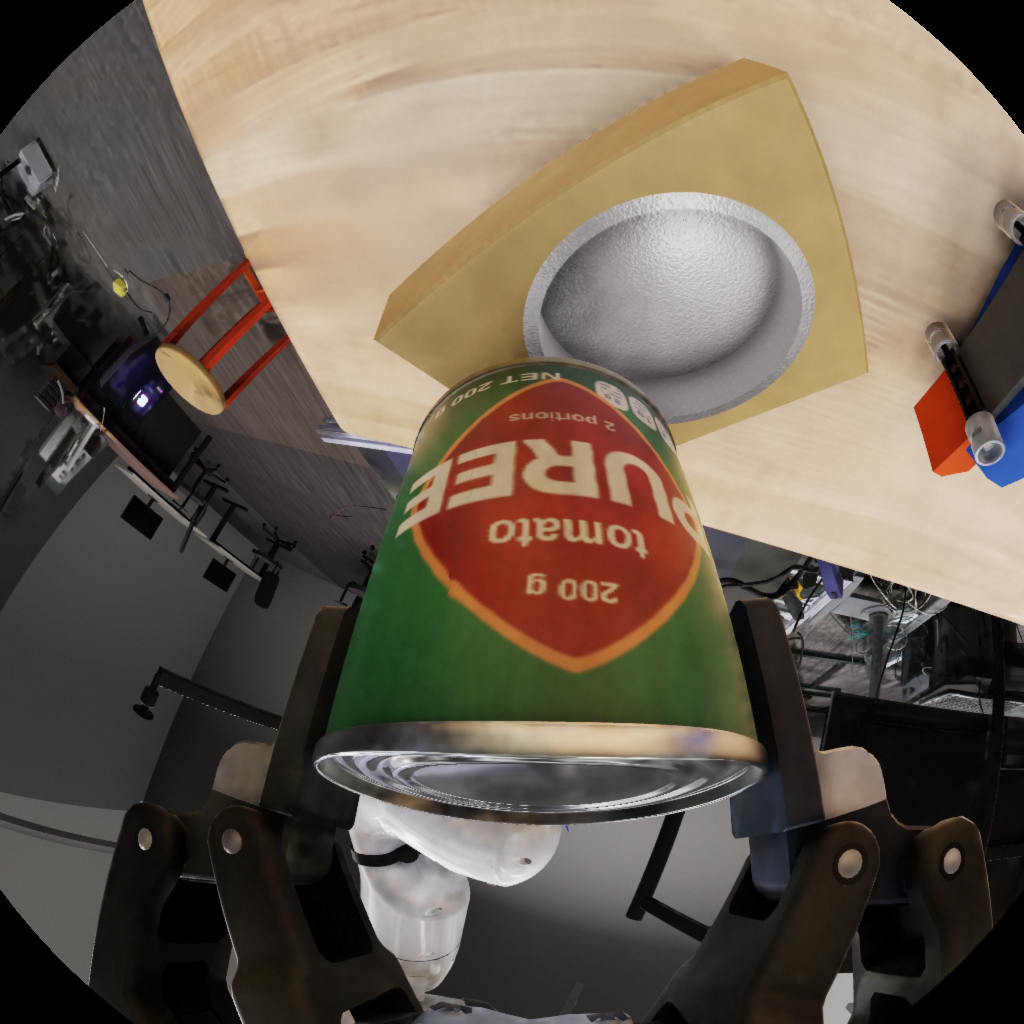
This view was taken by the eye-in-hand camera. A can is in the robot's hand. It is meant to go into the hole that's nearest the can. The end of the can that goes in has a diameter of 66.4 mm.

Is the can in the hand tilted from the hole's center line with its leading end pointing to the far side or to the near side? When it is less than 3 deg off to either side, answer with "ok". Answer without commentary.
Far side
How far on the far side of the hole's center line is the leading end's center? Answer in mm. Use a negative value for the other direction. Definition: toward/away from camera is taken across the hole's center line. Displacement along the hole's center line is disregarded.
16.6
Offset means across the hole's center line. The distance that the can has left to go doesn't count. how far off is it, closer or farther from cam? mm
farther, 16.6 mm
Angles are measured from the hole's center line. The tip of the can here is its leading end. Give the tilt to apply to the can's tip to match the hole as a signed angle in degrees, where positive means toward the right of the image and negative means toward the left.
+3°
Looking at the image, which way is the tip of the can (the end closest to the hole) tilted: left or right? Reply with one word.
left
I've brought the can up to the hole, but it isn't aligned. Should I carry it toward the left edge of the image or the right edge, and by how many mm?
The right edge, 38.4 mm
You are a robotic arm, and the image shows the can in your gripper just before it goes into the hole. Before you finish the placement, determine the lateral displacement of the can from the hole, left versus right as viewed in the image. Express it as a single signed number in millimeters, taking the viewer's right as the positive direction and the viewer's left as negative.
-38.4 mm
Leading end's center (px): [544, 478]
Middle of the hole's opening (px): [676, 332]
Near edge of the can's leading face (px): [507, 359]
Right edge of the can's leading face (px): [675, 457]
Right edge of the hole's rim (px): [799, 324]
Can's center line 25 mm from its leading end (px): [544, 554]
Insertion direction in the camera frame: [0.02, -0.89, 0.45]
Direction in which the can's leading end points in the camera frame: [0.05, -0.70, 0.72]
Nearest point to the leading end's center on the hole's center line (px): [703, 418]
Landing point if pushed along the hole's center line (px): [542, 395]
